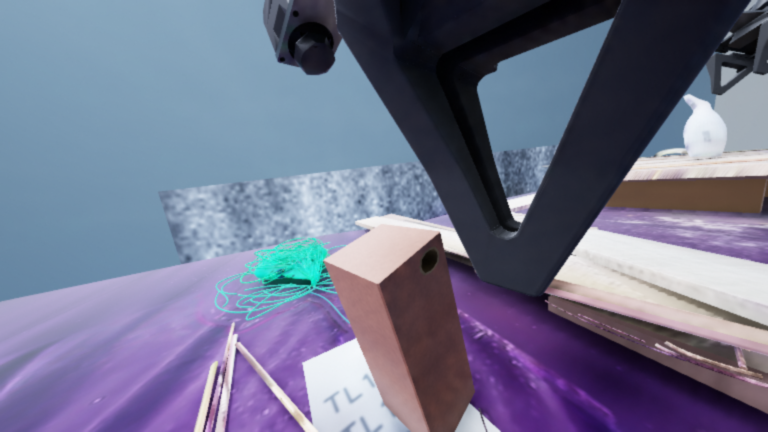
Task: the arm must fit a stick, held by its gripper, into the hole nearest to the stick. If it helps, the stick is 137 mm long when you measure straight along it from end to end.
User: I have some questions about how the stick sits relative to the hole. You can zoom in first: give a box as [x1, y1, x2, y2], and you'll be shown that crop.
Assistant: [350, 130, 630, 410]
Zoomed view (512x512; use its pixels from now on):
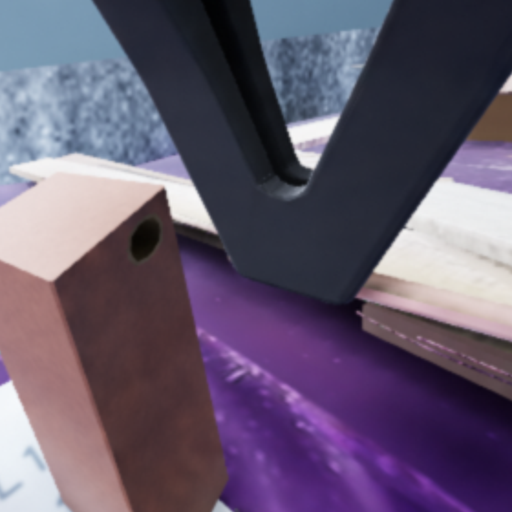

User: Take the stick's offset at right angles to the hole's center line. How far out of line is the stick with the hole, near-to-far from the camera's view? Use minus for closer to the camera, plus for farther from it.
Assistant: -1.3 mm

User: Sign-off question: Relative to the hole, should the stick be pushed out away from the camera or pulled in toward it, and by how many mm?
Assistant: Out away from the camera, 1.3 mm

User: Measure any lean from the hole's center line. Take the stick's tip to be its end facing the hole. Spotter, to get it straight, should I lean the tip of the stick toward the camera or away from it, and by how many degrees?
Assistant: Away from the camera, 3°

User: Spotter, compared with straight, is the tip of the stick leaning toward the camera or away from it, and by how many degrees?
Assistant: Toward the camera, 3°

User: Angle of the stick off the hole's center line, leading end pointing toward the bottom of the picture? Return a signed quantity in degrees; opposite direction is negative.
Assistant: -2

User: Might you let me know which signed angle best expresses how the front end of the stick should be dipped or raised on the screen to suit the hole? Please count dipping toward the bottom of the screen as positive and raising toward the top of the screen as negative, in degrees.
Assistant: +2°

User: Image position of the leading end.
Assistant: (234, 250)

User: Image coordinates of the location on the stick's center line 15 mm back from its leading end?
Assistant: (345, 279)

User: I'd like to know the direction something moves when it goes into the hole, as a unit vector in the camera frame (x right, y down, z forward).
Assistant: [-0.67, -0.06, 0.74]

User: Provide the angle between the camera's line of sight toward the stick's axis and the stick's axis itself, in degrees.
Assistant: 69

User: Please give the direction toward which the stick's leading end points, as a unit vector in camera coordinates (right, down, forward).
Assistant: [-0.70, -0.10, 0.71]

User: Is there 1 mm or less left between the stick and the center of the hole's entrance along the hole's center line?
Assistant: No

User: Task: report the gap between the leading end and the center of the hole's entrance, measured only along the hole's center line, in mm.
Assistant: 17.9

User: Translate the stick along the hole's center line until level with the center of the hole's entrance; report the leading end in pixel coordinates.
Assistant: (143, 229)

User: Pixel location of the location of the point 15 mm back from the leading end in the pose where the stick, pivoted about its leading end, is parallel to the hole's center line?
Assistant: (345, 275)

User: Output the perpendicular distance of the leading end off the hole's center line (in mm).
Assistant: 2.2
